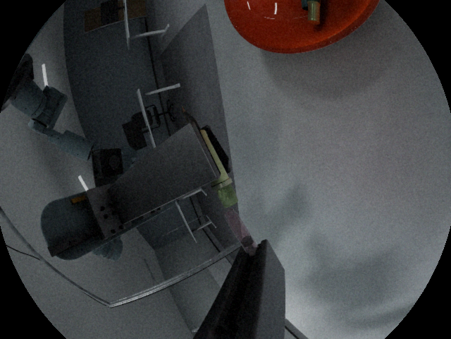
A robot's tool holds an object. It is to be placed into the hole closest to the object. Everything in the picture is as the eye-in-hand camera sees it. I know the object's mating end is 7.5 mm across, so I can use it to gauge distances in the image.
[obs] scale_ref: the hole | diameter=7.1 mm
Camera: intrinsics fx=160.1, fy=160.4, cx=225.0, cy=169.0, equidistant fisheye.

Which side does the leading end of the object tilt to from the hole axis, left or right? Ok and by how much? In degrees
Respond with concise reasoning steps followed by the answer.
Leading end at (228, 211)
20 mm back along its center line: (246, 239)
If it were straight, that would be at (243, 241)
The difference has a component of 2.8 px right
At about 1.8 px/mm, that's 2.8 / 1.8 = 1.6 mm
Its rear end leans asin(1.6 / 20) = 5° that way, so its leading end points left
=> Left, 5 deg
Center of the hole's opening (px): (231, 204)
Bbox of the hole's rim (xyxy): [225, 200, 237, 207]
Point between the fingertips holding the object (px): (263, 260)
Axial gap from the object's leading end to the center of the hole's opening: 2.6 mm
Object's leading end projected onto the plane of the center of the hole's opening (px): (226, 206)
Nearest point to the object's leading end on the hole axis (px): (233, 208)
